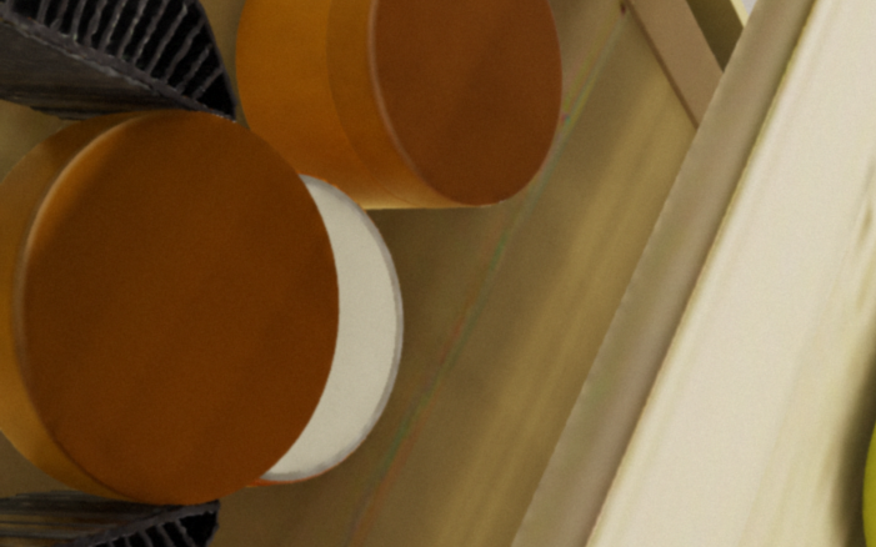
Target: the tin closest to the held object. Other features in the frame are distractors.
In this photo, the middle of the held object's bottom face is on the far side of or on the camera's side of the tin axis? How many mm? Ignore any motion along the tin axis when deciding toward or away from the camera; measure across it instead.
34 mm to the camera's side
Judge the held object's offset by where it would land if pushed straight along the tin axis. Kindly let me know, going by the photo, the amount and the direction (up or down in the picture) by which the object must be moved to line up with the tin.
Down, 2 mm
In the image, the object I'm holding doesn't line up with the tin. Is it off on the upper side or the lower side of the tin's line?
upper
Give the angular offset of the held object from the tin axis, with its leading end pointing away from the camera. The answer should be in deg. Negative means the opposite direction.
-1
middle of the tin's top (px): [296, 327]
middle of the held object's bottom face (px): [144, 306]
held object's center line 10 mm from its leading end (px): [194, 308]
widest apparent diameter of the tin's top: 315 px
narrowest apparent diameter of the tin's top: 240 px
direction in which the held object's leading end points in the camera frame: [-0.85, -0.03, 0.53]
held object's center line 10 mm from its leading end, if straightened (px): [192, 308]
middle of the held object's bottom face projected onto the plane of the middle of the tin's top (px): [112, 306]
